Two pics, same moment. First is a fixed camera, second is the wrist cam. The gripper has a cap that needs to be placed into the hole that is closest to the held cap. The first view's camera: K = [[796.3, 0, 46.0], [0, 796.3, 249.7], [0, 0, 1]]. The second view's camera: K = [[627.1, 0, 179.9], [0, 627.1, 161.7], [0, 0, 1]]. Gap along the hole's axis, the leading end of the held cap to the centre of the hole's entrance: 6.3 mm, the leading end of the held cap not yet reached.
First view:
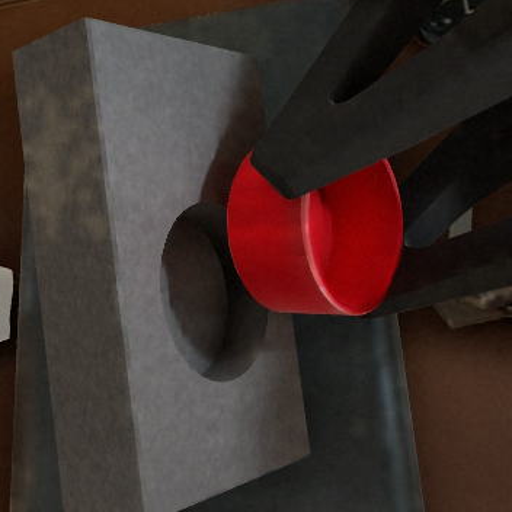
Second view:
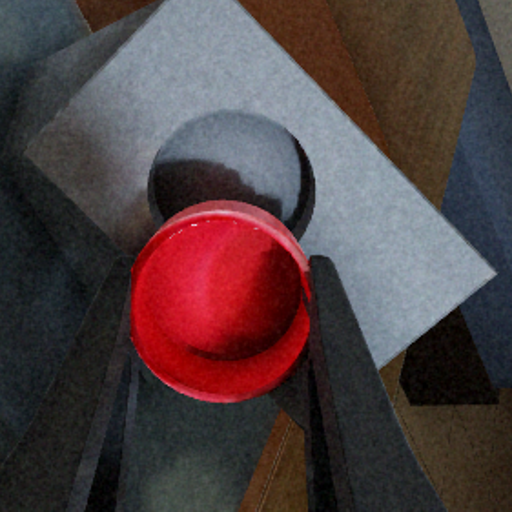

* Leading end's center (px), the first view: x=277, y=227
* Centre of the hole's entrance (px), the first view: x=218, y=290
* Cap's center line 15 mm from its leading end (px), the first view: x=354, y=220
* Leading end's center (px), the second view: x=223, y=282
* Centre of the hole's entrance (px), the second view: x=230, y=193
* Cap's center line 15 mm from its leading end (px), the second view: x=221, y=307
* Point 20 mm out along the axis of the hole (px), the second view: x=229, y=222
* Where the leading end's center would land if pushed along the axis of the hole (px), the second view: x=224, y=270
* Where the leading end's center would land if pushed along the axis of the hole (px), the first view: x=247, y=231
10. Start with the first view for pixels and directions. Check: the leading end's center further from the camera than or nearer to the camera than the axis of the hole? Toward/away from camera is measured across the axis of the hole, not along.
Further
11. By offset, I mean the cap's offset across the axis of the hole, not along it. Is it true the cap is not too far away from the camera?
No
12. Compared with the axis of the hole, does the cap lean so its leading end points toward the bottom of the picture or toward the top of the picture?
Up
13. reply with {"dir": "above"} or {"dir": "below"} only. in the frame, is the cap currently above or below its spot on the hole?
{"dir": "above"}
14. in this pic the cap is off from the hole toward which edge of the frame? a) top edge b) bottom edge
a
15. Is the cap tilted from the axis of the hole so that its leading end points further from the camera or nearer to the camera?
Further
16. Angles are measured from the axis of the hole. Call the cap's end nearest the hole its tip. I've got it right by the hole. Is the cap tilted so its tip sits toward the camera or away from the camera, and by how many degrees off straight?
Tip away from the camera, 4°
